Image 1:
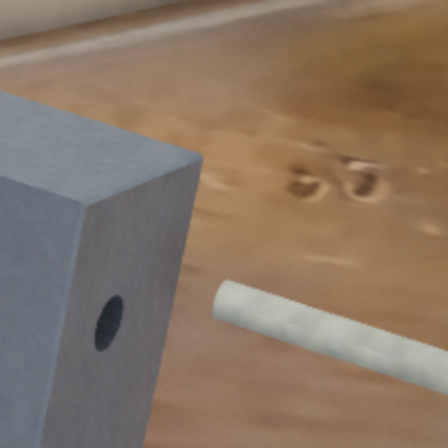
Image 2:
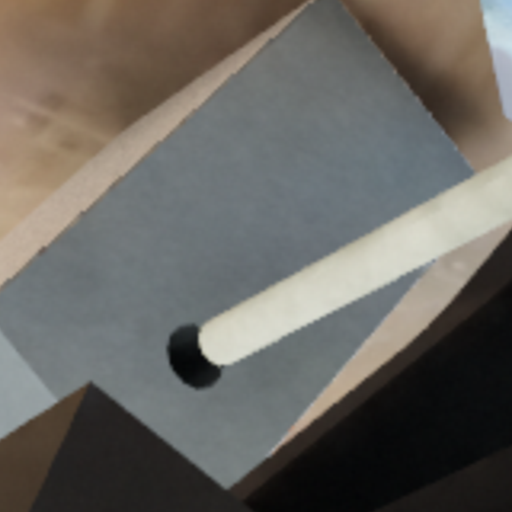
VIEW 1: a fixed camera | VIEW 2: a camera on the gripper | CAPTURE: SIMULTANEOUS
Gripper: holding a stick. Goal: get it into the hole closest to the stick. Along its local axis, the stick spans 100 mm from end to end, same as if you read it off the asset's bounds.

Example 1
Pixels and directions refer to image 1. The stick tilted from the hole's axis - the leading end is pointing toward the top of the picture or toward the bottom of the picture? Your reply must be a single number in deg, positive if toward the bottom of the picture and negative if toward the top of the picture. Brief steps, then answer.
Leading end at x=221, y=299
20 mm back along its center line: x=375, y=349
If it were straight, that would be at x=375, y=350
The difference has a component of 1.0 px toward the top of the picture
At about 8.64 px/mm, that's 1.0 / 8.64 = 0.1 mm
Its tail end leans asin(0.1 / 20) = 0° that way
=> 0
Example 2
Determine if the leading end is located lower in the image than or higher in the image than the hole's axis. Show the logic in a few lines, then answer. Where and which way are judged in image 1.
Leading end at x=221, y=299, hole at x=108, y=323
Gap along the axis ≈ 12.8 mm
Pushed straight in, it lands at x=126, y=267
Its miss has a component of 58.7 px toward the top of the picture
Scale that way ≈ 8.3 px/mm
Offset = 58.7 / 8.3 = 7.1 mm
=> Higher
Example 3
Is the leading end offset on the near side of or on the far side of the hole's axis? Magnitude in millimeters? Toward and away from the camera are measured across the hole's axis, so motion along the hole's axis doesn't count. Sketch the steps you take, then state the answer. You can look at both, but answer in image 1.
Image 1: leading end at x=221, y=299, hole at x=108, y=323
Image 2: leading end at x=218, y=342, hole at x=195, y=356
Let g be the gap along the axis, d the offset away from image 1's camera, and s the offset downward in image 1
s ≈ -7.1 mm
In image 1 it looks 11.7 mm out along the axis: 0.93 g + 0.37 d = 11.7
In image 2 it looks -0.1 mm across the axis (down is positive): -1.0 d + 0.09 s = -0.1
Solving: g = 12.8 mm, d = -0.5 mm
=> Near side, 0.5 mm
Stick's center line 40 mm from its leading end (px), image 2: x=478, y=203
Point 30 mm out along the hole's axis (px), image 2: x=368, y=264
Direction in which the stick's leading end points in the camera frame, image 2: [-0.56, 0.38, 0.74]
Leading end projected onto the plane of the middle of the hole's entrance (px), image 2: x=148, y=379
